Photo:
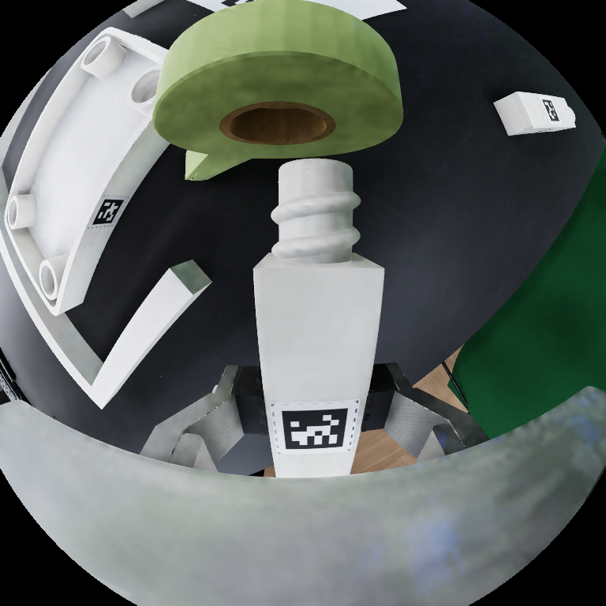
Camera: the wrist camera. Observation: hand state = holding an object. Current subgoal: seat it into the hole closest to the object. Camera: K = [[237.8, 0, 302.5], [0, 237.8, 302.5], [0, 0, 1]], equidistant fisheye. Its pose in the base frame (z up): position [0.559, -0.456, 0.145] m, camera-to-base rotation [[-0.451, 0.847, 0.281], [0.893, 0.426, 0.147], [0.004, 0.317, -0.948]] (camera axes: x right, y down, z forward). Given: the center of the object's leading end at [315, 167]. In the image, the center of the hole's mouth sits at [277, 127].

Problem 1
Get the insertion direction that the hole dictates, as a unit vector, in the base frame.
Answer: [-0.89, -0.45, 0.00]
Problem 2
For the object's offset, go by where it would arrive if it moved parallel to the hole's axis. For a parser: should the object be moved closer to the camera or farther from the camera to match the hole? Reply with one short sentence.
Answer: It should be moved farther from the camera.
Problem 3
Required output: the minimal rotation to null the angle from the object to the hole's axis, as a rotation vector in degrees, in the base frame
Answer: [0, 0, 0]
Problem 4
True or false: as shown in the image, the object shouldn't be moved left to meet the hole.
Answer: False
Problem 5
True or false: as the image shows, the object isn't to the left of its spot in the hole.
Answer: True
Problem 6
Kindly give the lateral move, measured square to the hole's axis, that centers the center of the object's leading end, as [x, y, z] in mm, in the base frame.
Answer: [5.0, -9.9, -4.5]
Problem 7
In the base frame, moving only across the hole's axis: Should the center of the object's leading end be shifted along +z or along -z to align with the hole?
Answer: -z
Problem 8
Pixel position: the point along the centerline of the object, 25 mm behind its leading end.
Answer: [315, 255]
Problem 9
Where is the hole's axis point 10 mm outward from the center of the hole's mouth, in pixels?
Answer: [277, 157]
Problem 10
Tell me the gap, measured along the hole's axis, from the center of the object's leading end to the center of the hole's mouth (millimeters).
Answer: 14
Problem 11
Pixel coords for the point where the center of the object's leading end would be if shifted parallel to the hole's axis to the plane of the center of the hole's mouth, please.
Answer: [315, 121]
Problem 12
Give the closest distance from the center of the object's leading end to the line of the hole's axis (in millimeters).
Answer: 12
